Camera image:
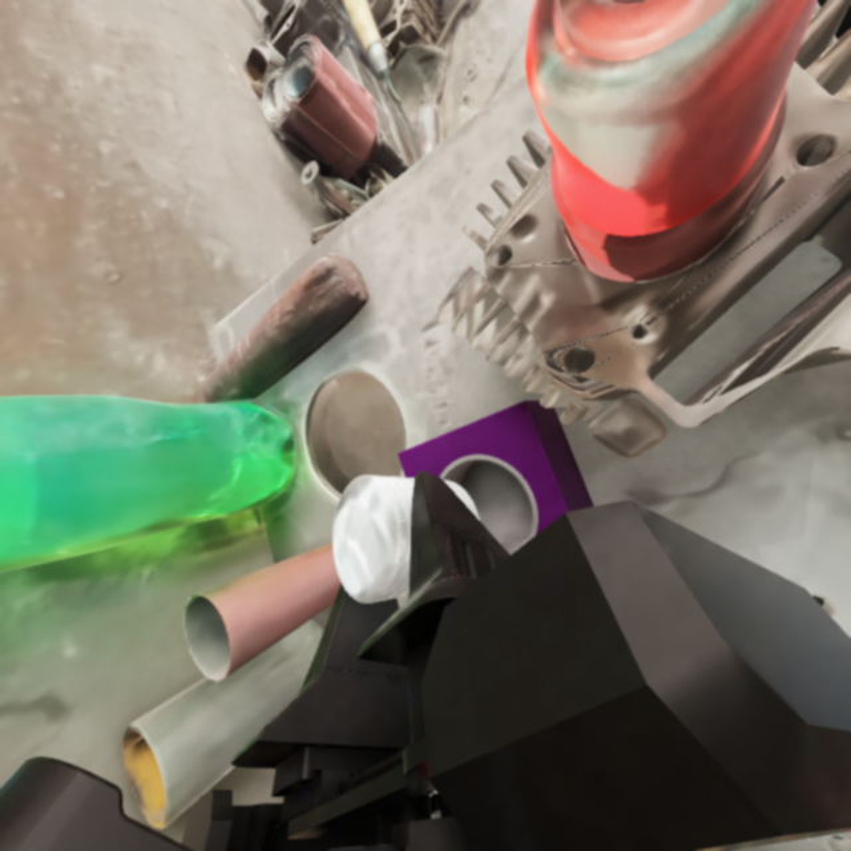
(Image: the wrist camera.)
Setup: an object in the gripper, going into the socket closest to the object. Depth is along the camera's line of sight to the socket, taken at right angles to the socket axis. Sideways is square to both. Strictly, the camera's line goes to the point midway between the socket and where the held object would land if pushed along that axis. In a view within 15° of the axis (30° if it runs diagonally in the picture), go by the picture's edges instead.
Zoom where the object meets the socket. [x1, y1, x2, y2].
[270, 350, 580, 660]
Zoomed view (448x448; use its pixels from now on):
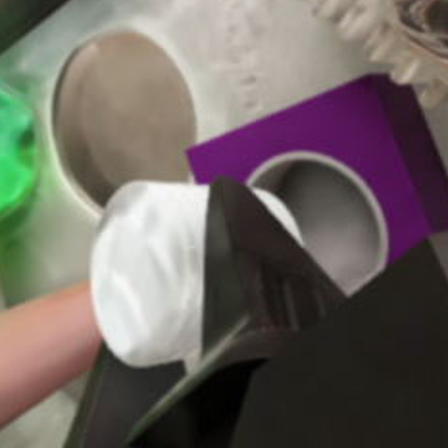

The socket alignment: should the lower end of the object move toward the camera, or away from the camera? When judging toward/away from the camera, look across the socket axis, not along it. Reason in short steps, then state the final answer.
Leading end at (250, 262), socket at (305, 232)
Gap along the axis ≈ 13.6 mm
Pushed straight in, it lands at (270, 250)
Its miss has a component of 39.6 px away from the camera
Scale that way ≈ 2.75 px/mm
Offset = 39.6 / 2.75 = 14.4 mm
Final answer: Toward

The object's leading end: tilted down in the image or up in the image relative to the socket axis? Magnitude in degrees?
Down, 19°

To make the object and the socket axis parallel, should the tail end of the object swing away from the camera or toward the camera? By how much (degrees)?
Toward, 8°
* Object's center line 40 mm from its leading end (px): (137, 270)
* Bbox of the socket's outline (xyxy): [241, 159, 379, 306]
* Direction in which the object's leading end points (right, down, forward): [0.74, 0.14, 0.66]
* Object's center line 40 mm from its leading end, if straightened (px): (169, 312)
